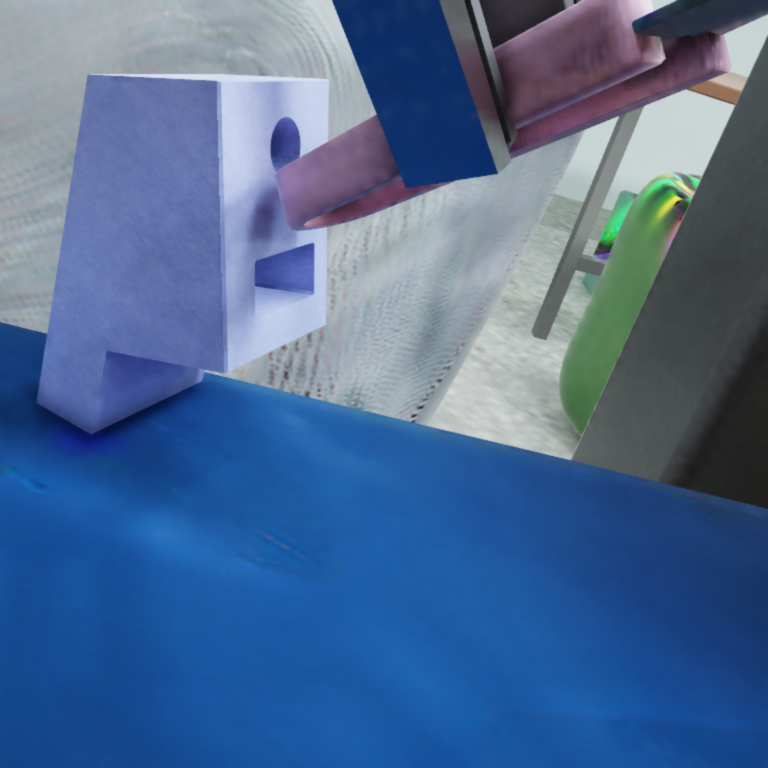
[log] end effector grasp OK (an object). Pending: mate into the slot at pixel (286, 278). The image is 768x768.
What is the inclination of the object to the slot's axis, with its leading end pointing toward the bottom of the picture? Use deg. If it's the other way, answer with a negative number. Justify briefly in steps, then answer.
Leading end at [299, 205]
50 mm back along its center line: [515, 105]
If it were straight, that would be at [564, 233]
The difference has a component of 111.5 px toward the top of the picture
At about 6.58 px/mm, that's 111.5 / 6.58 = 16.9 mm
Its back end leans asin(16.9 / 50) = 20° that way, so its leading end points toward the bottom of the picture
Answer: 20
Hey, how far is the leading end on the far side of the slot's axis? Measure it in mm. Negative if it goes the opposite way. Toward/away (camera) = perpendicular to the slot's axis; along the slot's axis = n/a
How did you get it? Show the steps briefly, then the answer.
Leading end at [299, 205], slot at [286, 278]
Gap along the axis ≈ 3.7 mm
Pushed straight in, it lands at [281, 203]
Its miss has a component of 12.5 px nearer to the camera
Scale that way ≈ 2.68 px/mm
Offset = 12.5 / 2.68 = 4.7 mm
Answer: -4.7
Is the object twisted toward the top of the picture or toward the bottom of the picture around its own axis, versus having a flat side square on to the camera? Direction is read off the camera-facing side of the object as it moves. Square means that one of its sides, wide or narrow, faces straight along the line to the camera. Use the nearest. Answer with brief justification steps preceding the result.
Across its leading end, its midline runs from [292, 179] to [305, 231]
Square to the camera, that would run from [287, 180] to [310, 229]
So it's rolled about 14° toward the top of the picture
Answer: up
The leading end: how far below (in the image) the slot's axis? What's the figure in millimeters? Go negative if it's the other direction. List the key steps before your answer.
Leading end at [299, 205], slot at [286, 278]
Gap along the axis ≈ 3.7 mm
Pushed straight in, it lands at [281, 203]
Its miss has a component of 74.3 px toward the top of the picture
Scale that way ≈ 5.33 px/mm
Offset = 74.3 / 5.33 = 13.9 mm
Answer: -13.9
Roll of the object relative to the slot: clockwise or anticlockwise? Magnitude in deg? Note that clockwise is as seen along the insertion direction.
clockwise, 5°
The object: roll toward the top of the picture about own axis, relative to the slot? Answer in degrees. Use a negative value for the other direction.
5
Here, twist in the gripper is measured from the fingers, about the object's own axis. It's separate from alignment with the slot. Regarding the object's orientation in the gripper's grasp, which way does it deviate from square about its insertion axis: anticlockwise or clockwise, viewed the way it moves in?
Clockwise
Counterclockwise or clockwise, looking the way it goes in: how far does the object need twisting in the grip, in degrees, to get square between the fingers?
counterclockwise, 22 degrees
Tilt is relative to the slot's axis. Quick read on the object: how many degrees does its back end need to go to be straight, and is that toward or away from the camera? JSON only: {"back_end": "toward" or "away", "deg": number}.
{"back_end": "away", "deg": 21}
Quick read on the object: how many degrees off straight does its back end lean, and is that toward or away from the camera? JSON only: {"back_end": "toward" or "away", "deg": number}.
{"back_end": "toward", "deg": 21}
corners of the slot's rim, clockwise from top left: [254, 261], [314, 241], [314, 294], [255, 319]
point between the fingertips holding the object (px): [510, 123]
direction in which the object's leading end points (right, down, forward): [-0.70, 0.16, 0.70]
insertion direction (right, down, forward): [-0.90, -0.17, 0.39]
